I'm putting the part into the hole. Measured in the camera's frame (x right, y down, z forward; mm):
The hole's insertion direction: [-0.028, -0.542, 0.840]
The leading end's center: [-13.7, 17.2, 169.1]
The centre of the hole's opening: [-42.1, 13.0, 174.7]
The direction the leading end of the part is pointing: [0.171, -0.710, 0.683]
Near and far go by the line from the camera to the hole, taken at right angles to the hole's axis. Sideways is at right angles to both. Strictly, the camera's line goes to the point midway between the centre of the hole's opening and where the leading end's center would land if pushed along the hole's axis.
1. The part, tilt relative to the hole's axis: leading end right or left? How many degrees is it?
8.2° right
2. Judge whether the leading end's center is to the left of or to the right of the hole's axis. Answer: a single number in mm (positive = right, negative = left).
27.5
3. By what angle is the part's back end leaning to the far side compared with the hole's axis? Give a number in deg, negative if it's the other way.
15.5
